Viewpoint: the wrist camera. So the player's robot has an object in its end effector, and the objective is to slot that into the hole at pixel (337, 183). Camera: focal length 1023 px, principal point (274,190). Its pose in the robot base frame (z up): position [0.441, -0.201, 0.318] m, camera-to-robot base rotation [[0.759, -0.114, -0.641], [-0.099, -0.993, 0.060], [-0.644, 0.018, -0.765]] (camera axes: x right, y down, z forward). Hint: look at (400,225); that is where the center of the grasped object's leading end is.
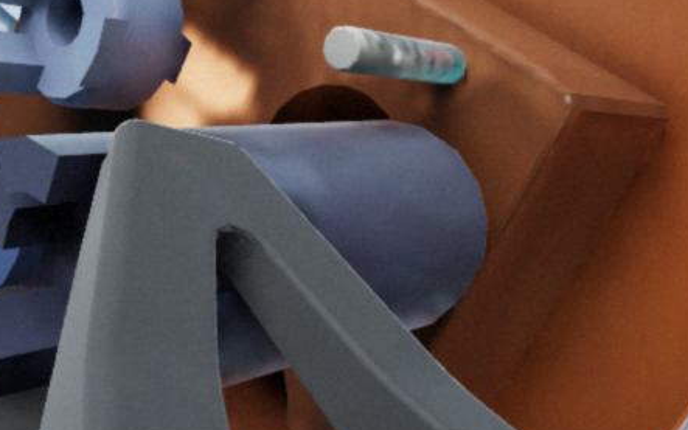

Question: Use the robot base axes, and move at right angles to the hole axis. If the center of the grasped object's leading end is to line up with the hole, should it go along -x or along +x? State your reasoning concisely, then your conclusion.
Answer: Move toward the bottom of the picture ≈ -6.7 mm, along [-0.07, -1.00, 0.00]
Move to the far side ≈ 15.1 mm, along [-1.00, 0.07, 0.00]
x: -6.7 × -0.07 + 15.1 × -1.0 = -14.6 mm
=> -x
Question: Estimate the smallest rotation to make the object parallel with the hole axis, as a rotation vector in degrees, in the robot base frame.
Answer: [-3, 2, 0]
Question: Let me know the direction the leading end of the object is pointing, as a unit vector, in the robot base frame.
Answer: [0.04, 0.05, -1.00]
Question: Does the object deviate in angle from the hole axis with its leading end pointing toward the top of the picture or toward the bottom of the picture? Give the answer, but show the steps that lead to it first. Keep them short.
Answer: Leading end at (400,225)
50 mm back along its center line: (123,273)
If it were straight, that would be at (134,246)
The difference has a component of 26.3 px toward the bottom of the picture
At about 9.66 px/mm, that's 26.3 / 9.66 = 2.7 mm
Its tail end leans asin(2.7 / 50) = 3° that way, so its leading end points toward the top of the picture
=> Up
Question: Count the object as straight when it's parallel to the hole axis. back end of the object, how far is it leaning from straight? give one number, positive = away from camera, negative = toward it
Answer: +2°
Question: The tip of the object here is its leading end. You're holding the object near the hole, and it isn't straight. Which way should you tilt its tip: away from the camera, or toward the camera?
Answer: away
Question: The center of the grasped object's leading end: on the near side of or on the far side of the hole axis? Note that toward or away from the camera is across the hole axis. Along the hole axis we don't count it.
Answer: Near side
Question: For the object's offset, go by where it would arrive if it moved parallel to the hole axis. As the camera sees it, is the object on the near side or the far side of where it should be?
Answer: the near side
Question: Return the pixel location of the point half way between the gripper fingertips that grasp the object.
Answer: (108,222)
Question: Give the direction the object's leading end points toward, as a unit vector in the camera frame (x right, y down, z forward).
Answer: [0.67, -0.07, 0.74]
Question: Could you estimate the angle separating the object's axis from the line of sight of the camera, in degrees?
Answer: 36
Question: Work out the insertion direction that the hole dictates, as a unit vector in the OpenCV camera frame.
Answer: [0.64, -0.02, 0.77]
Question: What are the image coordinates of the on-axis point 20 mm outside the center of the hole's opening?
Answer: (251,184)
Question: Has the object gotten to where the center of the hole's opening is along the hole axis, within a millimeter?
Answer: No
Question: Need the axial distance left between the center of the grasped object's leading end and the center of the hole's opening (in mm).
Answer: 5.9
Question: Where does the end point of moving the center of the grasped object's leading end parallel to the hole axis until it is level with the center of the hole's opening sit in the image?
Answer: (423,223)
